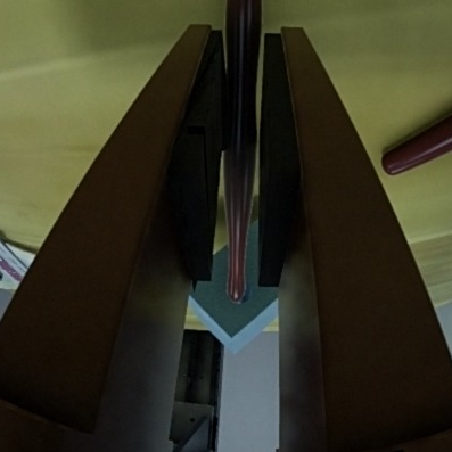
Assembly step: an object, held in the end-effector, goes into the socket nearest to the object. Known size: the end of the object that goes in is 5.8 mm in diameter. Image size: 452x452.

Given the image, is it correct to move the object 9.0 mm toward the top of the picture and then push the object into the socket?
Not yet. Tilt the object's rear end 19° toward the bottom of the picture, pivoting on its leading end. Then make that move, and push it straight in.
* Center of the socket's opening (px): (238, 292)
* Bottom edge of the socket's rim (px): (238, 303)
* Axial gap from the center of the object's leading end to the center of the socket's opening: 17.8 mm
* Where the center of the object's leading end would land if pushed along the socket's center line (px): (236, 313)
